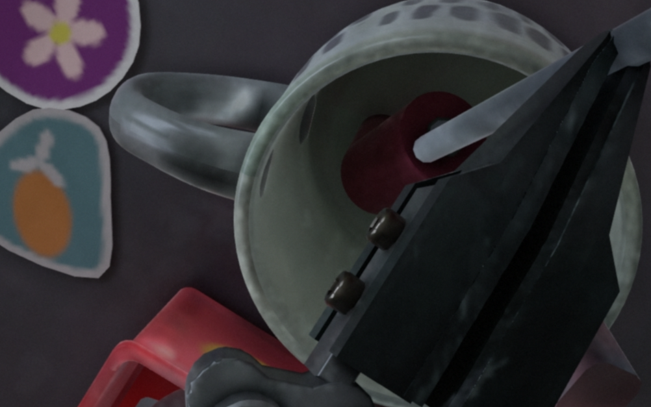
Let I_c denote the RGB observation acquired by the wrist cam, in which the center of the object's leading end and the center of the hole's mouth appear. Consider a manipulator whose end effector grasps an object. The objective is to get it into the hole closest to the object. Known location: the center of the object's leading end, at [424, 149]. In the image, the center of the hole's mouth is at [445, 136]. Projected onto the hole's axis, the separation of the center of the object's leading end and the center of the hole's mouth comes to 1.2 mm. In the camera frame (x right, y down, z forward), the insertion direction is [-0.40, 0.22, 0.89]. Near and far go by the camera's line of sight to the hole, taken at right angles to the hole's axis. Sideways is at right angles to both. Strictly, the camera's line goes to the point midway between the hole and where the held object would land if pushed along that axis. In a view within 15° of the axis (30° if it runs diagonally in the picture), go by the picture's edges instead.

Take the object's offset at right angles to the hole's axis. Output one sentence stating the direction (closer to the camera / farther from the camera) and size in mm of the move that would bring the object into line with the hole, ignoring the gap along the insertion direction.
Move it 7.5 mm farther from the camera.
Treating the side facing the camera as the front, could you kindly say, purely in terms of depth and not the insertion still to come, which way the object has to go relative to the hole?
Toward the back
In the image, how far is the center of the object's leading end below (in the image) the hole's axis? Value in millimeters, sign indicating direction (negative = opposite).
0.3
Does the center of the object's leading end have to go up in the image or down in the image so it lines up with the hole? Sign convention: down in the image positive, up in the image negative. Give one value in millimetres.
-0.3
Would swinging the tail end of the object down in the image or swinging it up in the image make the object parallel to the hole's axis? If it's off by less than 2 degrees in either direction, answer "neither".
neither
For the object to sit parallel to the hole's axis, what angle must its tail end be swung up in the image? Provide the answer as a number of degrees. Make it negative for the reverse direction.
1
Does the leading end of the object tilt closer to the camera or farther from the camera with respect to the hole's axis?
farther
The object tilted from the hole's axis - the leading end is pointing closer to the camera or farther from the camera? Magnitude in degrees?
farther, 5 degrees
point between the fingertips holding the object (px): [631, 25]
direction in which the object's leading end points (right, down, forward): [-0.34, 0.16, 0.93]
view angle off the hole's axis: 31 degrees
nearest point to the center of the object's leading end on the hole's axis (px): [447, 135]
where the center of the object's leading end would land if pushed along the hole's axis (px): [422, 151]
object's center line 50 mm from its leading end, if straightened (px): [540, 83]
